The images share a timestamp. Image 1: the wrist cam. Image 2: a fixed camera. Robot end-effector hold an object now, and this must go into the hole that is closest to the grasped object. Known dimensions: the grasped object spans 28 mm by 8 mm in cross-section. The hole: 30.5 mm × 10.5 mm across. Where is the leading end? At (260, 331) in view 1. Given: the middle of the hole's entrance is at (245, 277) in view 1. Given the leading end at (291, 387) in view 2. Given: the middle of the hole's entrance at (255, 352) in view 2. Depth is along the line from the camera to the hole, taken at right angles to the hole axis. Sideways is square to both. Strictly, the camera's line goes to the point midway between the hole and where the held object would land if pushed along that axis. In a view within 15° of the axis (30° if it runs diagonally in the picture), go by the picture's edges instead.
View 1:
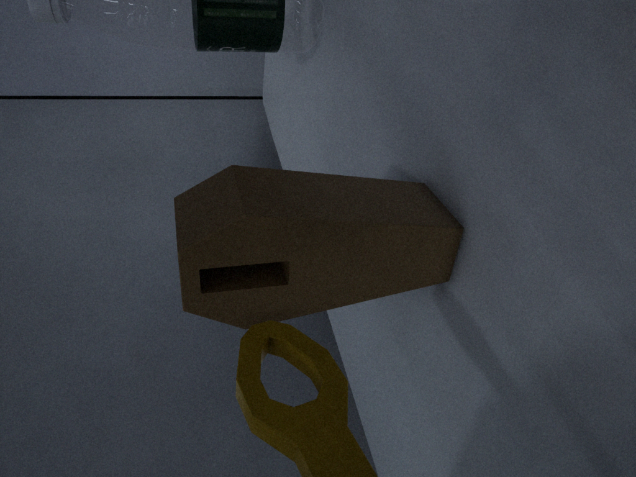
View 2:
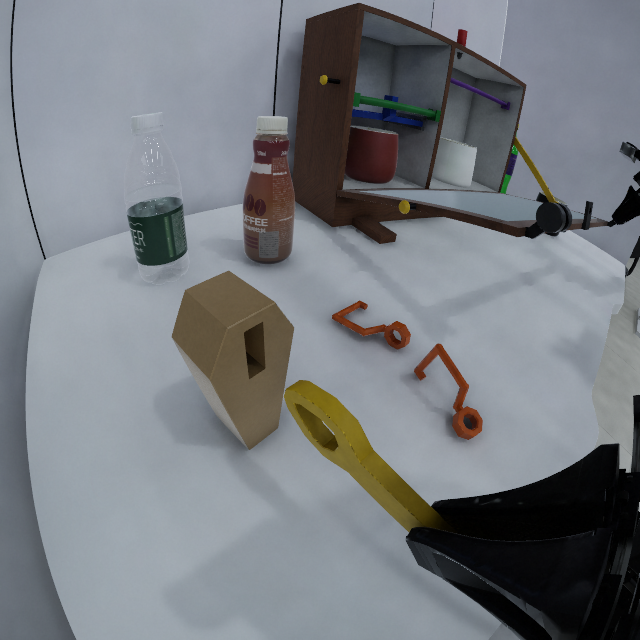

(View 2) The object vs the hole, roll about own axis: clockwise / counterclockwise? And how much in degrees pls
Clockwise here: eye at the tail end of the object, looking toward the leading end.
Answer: Clockwise, 1°
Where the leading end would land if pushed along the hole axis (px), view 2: (253, 355)
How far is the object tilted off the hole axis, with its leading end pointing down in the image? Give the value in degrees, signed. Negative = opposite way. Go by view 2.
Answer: -9
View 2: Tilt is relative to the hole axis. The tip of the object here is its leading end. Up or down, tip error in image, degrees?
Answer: Up 9°
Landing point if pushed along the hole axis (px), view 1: (248, 280)
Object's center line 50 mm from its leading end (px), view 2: (376, 477)
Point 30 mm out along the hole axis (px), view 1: (260, 339)
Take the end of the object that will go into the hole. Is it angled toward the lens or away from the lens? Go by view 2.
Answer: Toward the lens
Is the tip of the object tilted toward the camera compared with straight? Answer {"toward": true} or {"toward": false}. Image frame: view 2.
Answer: {"toward": true}
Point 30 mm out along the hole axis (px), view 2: (302, 391)
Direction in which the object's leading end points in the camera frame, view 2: [-0.67, -0.65, 0.36]
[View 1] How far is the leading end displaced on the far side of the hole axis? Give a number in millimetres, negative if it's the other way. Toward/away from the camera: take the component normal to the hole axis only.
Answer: 1.7
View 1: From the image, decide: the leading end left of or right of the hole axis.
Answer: Right
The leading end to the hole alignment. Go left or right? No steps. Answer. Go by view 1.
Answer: Left
